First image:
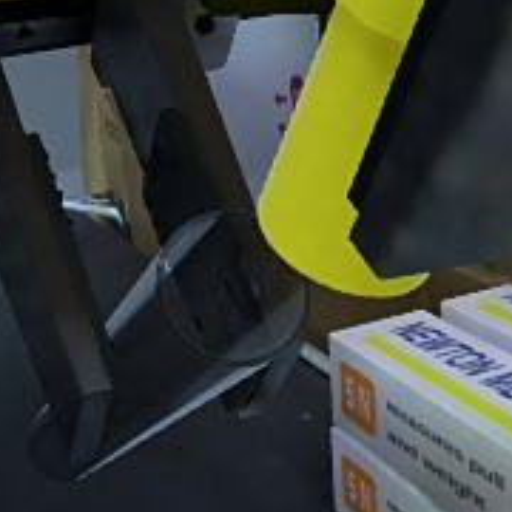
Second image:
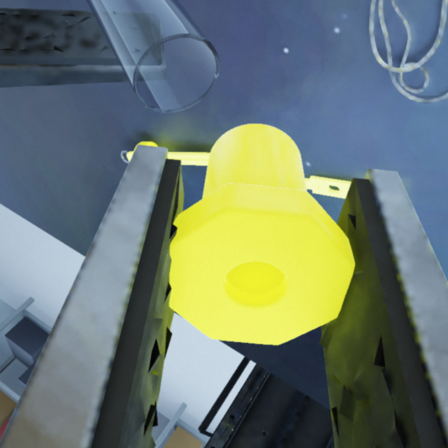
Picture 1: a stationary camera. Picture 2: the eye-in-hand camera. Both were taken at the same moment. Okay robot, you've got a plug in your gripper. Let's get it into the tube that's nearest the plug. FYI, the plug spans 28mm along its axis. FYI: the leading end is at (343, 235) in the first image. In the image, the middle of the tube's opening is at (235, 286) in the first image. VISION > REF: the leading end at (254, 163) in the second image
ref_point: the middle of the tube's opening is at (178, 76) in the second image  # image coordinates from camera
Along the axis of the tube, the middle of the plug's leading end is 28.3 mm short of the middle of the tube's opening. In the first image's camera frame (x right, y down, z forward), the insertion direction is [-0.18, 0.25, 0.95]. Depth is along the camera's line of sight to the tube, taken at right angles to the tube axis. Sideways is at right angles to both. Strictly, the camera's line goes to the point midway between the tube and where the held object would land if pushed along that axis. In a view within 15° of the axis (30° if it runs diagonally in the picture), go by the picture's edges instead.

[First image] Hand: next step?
Swing the plug's rear end 3° to the left and 30° toward the bottom of the picture, pivoting on its leading end. Move the plug 1.0 mm to the left and 3.2 mm toward the top of the picture. Then slide it straight in.

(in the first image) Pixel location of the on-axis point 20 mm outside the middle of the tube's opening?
(297, 230)

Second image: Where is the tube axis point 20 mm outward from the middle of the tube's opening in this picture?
(217, 138)

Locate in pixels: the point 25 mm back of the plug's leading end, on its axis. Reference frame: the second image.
(255, 265)

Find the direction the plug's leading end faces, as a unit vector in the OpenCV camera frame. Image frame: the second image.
[0.03, -0.57, 0.82]

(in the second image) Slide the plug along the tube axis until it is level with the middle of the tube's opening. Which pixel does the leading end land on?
(194, 74)

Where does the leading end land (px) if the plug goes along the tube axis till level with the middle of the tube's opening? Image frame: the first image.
(244, 314)
